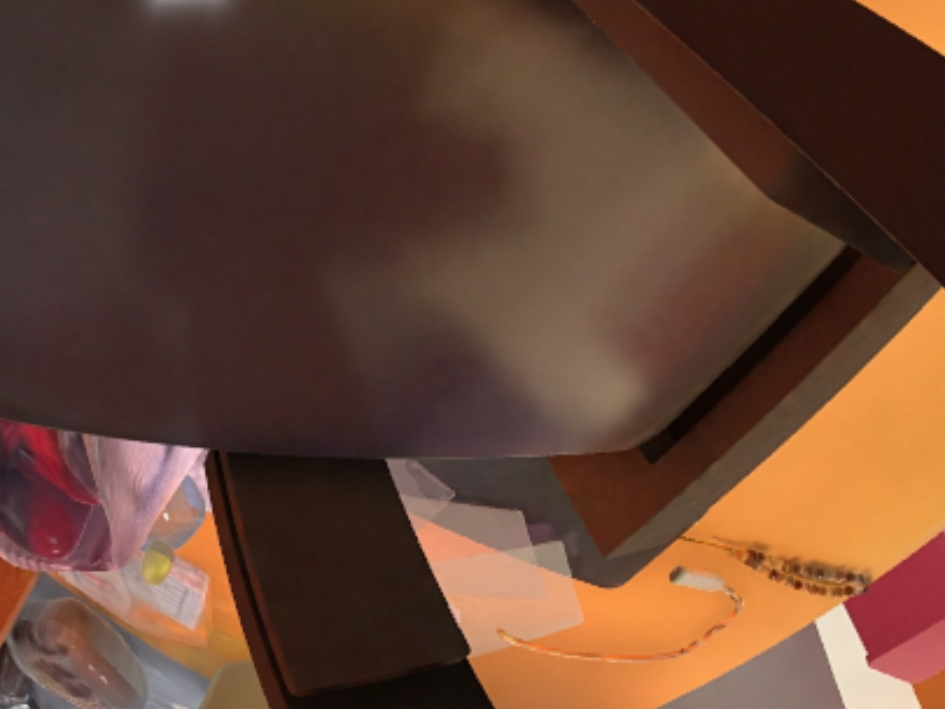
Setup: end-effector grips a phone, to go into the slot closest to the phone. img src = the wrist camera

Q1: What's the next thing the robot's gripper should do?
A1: It's lined up and straight, so push it straight in.
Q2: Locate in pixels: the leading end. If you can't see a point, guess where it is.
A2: (741, 331)
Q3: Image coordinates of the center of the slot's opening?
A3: (747, 332)
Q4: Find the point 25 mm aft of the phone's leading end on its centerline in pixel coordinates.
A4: (677, 319)
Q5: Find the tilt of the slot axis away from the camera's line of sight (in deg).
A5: 29
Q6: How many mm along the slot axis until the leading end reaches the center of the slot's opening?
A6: 2.8 mm
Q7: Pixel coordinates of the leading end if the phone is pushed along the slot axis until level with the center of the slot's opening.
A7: (747, 332)
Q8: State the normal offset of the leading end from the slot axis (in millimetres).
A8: 0.0
